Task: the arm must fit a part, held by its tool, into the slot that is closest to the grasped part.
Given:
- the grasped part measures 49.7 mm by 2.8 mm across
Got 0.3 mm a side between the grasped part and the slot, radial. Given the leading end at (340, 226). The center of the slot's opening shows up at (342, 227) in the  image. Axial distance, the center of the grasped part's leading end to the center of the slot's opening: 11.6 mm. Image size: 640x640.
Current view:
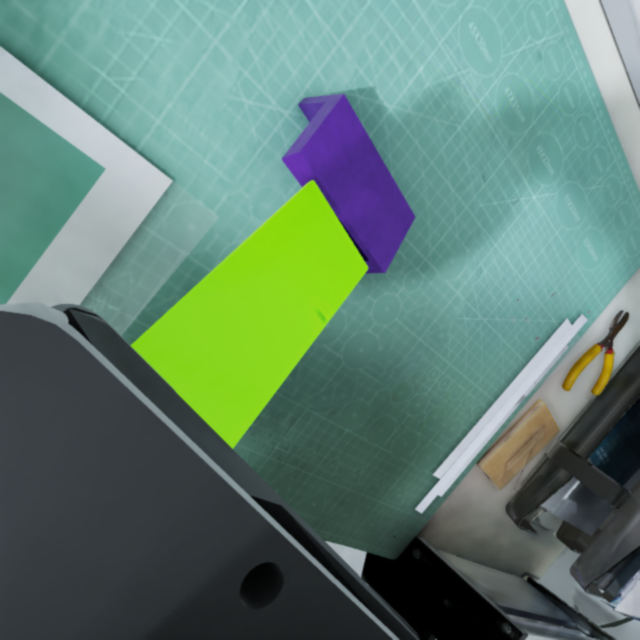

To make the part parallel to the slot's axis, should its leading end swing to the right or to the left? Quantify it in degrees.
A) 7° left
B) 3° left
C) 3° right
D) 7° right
A
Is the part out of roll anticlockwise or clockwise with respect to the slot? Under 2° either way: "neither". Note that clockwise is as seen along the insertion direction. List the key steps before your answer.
Across its leading end, its midline runs from (312, 180) to (366, 267)
Matched to the slot, that would run from (316, 178) to (362, 268)
So it's rolled about 6° anticlockwise
Final answer: Anticlockwise
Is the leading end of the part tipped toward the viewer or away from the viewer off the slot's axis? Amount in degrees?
Away, 10°
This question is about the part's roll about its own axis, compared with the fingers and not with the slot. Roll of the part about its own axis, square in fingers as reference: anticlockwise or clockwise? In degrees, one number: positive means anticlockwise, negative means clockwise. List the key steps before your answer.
Across its leading end, its midline runs from (312, 180) to (366, 267)
Square in the fingers, that would run from (311, 181) to (367, 267)
So it's rolled about 1° clockwise
Final answer: -1
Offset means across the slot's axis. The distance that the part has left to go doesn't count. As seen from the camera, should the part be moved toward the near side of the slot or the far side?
far
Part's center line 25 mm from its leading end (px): (313, 257)
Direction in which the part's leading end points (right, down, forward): [0.51, -0.66, 0.55]
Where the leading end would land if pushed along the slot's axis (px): (351, 209)
